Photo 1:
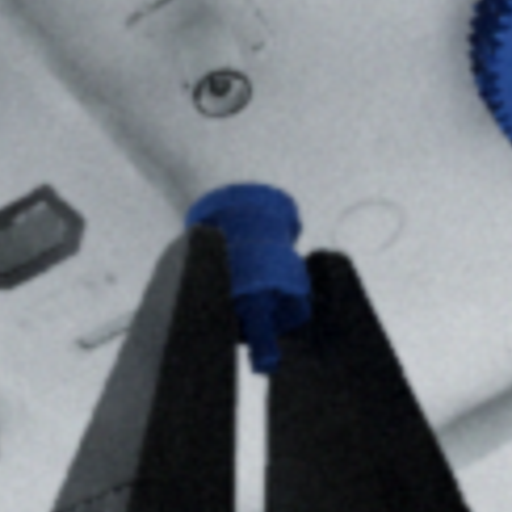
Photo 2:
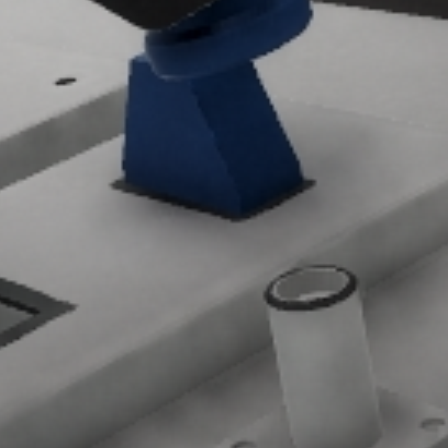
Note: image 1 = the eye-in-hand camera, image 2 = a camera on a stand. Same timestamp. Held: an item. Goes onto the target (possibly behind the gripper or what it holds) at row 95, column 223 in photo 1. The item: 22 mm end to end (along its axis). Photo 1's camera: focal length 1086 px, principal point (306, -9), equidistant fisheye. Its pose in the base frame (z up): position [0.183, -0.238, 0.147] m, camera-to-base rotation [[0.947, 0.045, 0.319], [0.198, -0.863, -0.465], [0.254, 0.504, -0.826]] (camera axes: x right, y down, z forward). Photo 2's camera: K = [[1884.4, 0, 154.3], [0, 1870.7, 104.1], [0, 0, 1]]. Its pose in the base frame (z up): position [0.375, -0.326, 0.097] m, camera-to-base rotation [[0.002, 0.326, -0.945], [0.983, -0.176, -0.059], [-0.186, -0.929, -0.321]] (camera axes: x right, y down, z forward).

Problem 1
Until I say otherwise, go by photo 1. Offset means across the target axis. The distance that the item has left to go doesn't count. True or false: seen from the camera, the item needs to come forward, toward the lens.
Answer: True
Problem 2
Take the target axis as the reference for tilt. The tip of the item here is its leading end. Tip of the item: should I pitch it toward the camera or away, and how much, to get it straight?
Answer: Away, 8°
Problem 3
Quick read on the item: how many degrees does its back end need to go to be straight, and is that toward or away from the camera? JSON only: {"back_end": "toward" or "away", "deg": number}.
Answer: {"back_end": "toward", "deg": 8}
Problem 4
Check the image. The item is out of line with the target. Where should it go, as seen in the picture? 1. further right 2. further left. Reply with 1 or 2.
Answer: 1
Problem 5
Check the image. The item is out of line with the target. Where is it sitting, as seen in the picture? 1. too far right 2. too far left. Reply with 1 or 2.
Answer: 2
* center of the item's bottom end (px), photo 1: (240, 217)
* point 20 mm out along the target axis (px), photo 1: (253, 186)
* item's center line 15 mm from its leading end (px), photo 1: (257, 315)
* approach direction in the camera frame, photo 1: [-0.25, -0.50, 0.83]
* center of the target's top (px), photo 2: (310, 284)
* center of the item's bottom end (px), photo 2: (234, 45)
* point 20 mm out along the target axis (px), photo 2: (272, 76)
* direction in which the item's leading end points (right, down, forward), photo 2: [0.35, 0.90, 0.26]
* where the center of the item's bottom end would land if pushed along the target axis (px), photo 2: (278, 281)
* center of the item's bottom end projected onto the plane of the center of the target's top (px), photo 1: (207, 111)
